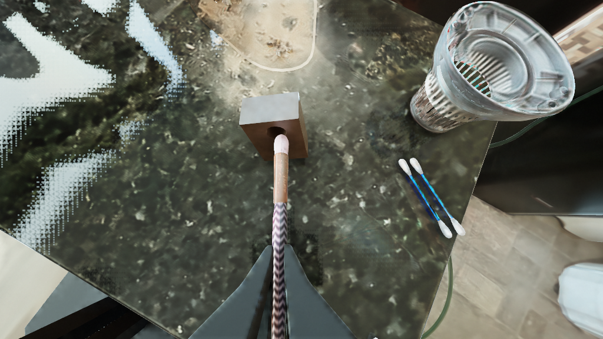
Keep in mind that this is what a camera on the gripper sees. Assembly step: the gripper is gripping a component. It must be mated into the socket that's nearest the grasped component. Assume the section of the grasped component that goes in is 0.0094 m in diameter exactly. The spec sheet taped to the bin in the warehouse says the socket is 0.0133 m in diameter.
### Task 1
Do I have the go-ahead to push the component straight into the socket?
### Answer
Not yet. Shift the component 3.6 mm left and 1.8 mm closer to the camera. Then push it straight in.
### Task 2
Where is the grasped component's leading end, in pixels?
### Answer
[281, 135]
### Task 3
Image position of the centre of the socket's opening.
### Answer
[276, 132]
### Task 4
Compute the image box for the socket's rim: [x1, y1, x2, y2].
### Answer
[265, 126, 286, 138]
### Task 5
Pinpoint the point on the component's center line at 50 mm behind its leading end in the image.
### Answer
[280, 210]
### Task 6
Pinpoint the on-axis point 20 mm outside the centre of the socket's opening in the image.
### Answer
[275, 160]
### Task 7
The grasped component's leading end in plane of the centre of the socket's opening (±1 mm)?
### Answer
Yes
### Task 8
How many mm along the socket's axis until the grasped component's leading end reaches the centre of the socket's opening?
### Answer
0.5 mm
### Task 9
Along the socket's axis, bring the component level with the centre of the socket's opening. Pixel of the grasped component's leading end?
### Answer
[281, 134]
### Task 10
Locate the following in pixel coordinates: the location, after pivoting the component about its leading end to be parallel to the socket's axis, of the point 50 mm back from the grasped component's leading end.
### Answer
[279, 210]
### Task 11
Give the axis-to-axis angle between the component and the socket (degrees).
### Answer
1°
